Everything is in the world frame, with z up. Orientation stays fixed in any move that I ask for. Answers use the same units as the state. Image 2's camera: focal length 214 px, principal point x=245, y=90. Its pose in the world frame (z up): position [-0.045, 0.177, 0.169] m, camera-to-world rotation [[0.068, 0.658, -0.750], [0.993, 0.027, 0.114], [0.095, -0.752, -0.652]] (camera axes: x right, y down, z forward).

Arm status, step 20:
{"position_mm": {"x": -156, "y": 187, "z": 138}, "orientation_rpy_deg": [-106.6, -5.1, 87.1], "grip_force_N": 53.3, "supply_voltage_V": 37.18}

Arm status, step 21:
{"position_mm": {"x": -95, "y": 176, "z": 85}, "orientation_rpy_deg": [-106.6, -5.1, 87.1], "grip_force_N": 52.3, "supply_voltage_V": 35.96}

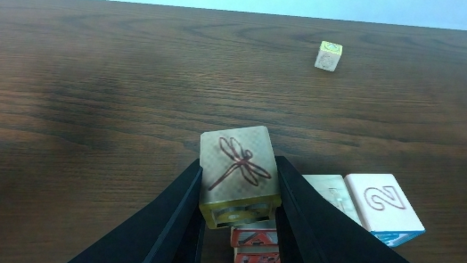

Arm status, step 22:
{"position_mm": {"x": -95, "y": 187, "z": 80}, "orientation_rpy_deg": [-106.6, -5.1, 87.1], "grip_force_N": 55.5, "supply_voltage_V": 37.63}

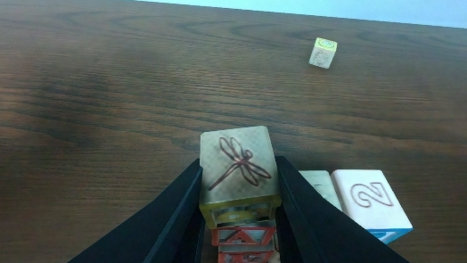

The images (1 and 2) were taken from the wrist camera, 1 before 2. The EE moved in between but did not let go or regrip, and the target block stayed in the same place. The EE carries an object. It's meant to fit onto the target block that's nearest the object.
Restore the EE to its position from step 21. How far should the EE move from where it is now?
{"x": 0, "y": -11, "z": 5}

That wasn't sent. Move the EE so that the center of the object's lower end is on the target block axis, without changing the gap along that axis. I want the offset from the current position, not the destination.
{"x": 0, "y": 2, "z": 0}
